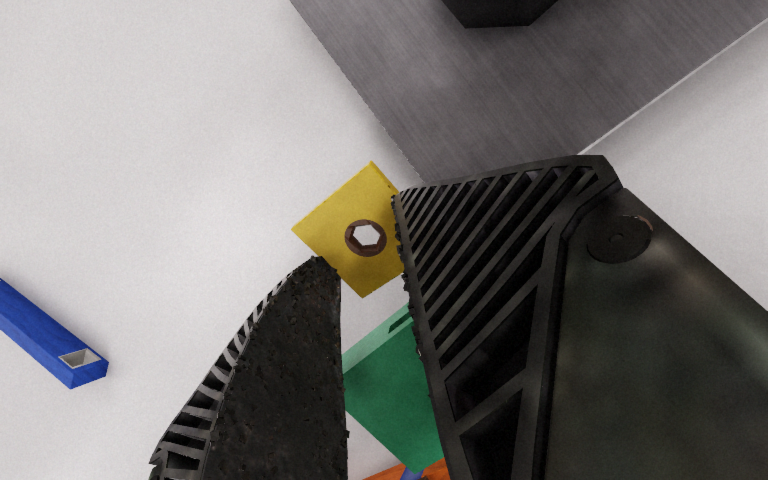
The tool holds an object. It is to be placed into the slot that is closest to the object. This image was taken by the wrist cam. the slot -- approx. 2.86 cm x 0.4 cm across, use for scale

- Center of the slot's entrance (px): (428, 299)
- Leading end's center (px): (400, 271)
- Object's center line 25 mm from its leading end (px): (337, 204)
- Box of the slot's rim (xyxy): [388, 262, 473, 334]
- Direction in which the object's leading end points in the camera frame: [0.65, 0.69, 0.31]
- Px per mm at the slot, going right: 3.9
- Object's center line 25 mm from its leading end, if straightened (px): (335, 204)
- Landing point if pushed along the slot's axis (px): (422, 293)
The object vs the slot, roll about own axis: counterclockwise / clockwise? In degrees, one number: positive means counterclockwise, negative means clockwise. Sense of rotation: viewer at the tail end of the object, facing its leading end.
-6
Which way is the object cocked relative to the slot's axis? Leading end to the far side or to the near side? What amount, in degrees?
Far side, 10 degrees
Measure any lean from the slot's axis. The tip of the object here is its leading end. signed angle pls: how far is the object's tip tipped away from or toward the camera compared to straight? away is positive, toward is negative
+10°
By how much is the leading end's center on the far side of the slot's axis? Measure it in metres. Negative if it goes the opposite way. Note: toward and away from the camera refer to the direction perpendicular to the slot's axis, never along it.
0.0068
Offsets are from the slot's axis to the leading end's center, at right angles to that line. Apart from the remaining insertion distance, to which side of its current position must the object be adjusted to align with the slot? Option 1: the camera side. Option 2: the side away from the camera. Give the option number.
1
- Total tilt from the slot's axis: 10 degrees
